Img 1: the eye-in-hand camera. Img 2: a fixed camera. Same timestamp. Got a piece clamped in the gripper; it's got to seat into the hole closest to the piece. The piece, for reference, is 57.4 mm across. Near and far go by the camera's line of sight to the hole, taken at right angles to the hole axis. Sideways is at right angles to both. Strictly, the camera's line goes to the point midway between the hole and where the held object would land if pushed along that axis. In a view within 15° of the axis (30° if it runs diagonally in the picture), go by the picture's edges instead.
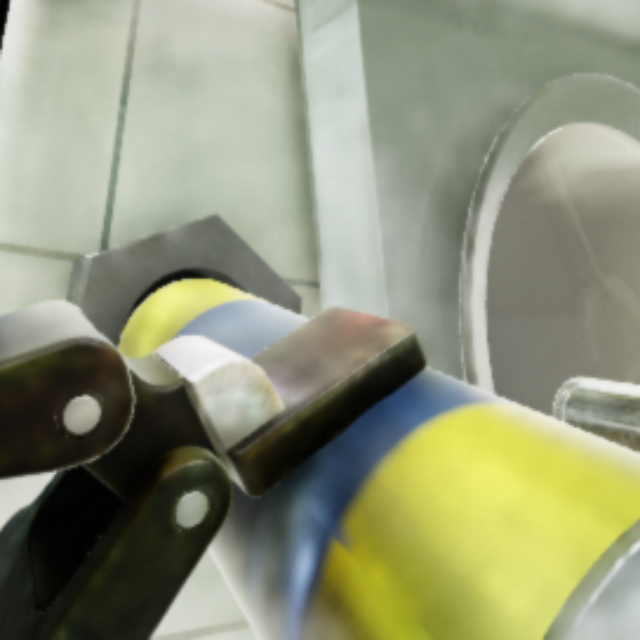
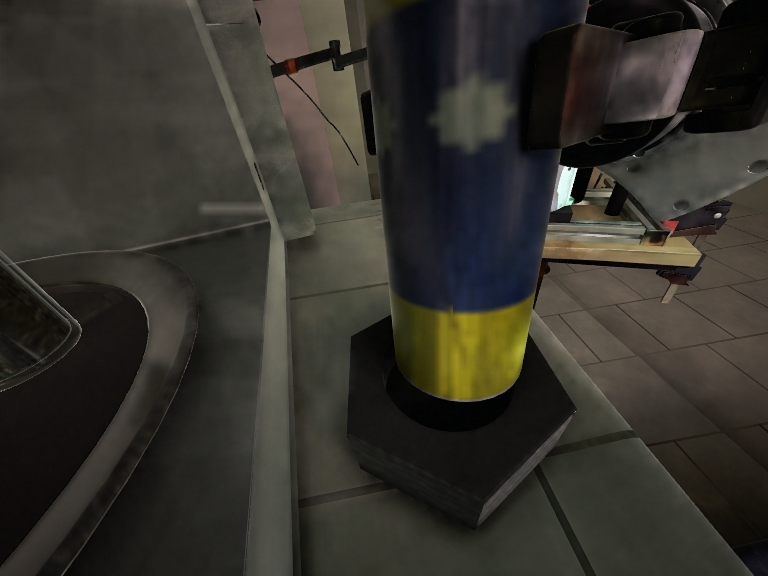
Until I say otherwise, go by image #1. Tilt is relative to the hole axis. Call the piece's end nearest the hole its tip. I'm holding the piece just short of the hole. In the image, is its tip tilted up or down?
Up
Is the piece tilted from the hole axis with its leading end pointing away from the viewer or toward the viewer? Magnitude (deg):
0 deg
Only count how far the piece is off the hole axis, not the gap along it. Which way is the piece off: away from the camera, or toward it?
toward
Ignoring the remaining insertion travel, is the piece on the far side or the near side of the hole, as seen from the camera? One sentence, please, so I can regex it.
It is on the near side.
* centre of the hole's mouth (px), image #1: (197, 348)
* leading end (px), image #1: (191, 354)
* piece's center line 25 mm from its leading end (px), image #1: (218, 377)
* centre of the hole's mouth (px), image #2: (445, 366)
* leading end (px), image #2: (455, 353)
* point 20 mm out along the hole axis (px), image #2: (446, 338)
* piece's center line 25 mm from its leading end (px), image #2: (456, 309)
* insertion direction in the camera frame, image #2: [0.11, 0.78, 0.62]
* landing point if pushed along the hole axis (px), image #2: (454, 361)
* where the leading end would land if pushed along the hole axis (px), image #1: (185, 352)
